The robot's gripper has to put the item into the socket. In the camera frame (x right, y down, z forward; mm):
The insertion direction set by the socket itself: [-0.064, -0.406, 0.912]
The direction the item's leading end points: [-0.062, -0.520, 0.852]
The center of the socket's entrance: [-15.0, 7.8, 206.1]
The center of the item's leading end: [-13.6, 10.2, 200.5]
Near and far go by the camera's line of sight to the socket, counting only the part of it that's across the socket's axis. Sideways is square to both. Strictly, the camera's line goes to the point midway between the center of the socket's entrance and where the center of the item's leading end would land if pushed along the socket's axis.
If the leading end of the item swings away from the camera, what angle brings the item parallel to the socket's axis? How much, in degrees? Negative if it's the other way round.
7
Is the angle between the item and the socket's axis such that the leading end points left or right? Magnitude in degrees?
0°
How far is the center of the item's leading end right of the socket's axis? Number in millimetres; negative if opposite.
1.0
